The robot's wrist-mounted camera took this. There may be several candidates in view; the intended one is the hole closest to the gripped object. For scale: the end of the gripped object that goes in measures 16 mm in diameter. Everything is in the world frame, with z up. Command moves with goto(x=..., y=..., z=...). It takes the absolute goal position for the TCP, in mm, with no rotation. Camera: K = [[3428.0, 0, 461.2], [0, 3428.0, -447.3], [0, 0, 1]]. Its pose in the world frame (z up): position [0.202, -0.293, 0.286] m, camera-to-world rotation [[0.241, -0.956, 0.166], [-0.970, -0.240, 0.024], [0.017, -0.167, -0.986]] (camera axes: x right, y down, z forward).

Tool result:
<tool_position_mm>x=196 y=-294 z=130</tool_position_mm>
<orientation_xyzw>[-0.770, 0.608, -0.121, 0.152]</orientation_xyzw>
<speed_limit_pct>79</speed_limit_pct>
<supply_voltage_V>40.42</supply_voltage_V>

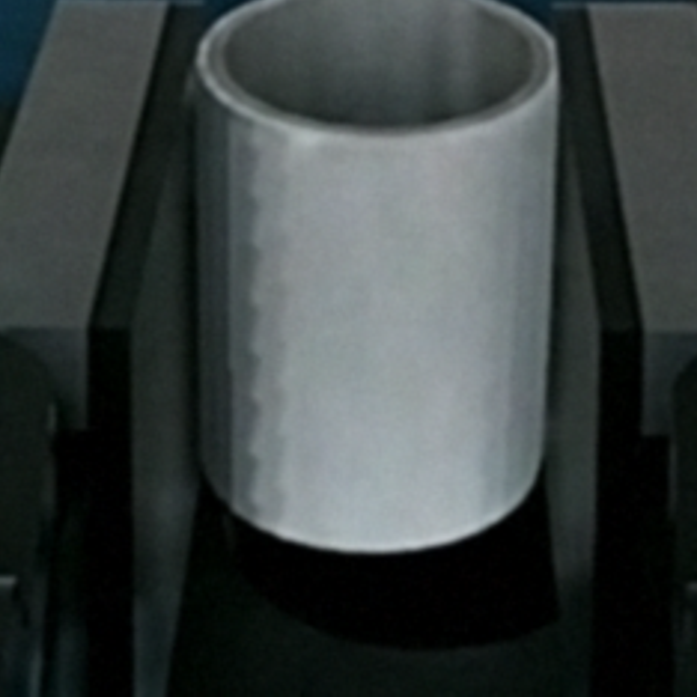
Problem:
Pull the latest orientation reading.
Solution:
[-0.770, 0.608, -0.121, 0.152]

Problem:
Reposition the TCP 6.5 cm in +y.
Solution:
goto(x=196, y=-229, z=130)

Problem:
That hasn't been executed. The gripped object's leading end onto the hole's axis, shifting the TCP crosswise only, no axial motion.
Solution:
goto(x=201, y=-296, z=123)
